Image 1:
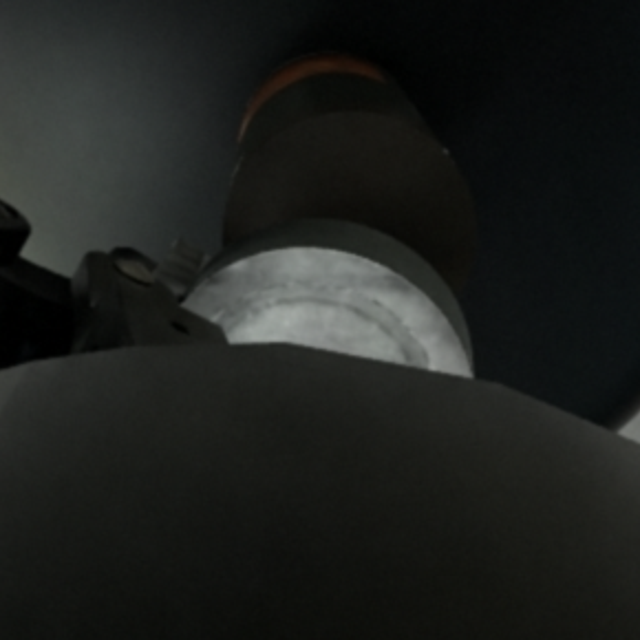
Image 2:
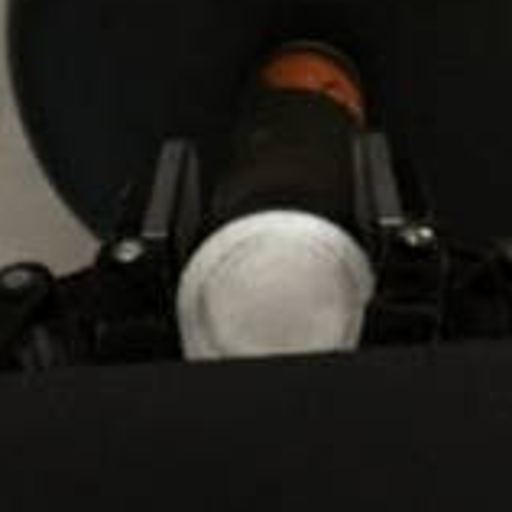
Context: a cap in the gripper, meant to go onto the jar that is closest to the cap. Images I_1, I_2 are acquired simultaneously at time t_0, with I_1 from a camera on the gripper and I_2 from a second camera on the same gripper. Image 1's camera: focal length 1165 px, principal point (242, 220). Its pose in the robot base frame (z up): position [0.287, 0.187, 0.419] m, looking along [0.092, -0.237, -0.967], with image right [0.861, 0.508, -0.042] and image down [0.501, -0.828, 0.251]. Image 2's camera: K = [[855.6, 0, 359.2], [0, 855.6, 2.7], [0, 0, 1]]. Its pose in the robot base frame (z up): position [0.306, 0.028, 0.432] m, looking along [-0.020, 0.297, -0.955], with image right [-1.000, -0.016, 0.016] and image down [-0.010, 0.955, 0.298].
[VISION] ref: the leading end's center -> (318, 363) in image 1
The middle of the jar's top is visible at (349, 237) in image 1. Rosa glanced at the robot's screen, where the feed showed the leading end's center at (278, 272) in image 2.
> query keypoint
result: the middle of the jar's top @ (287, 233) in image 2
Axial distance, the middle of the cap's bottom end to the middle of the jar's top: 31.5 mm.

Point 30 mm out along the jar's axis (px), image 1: (359, 297)
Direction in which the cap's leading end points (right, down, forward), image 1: [0.15, -0.28, 0.95]
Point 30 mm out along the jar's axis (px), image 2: (279, 308)
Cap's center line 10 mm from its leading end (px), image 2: (278, 298)
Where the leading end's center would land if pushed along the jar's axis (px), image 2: (287, 197)
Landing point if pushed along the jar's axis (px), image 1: (314, 290)
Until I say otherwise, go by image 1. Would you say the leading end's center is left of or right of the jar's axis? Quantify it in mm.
6.4 mm left
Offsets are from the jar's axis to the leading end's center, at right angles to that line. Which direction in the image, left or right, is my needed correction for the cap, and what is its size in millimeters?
Right, 6.4 mm
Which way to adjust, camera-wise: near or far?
Near.
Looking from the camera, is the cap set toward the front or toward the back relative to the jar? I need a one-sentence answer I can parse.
It is set toward the back.
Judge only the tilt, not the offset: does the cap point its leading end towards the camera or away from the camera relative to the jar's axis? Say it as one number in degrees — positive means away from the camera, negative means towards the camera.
-1
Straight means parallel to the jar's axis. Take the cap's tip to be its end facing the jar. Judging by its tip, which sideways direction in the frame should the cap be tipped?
Left
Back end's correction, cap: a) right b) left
a
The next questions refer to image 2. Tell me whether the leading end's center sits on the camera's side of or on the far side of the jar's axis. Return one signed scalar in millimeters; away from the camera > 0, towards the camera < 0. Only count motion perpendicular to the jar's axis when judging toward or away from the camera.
-10.3
